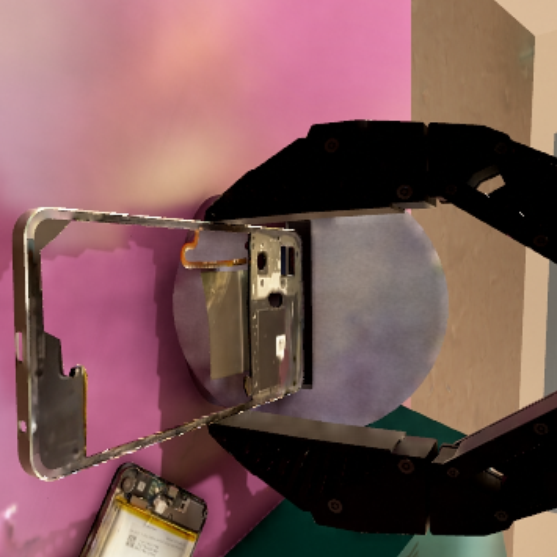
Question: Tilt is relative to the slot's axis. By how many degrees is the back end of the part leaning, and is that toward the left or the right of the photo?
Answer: 20°, toward the left.

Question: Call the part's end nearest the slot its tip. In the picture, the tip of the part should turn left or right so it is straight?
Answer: left

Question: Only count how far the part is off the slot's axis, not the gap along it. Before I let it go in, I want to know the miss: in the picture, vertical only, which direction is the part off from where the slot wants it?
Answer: Down
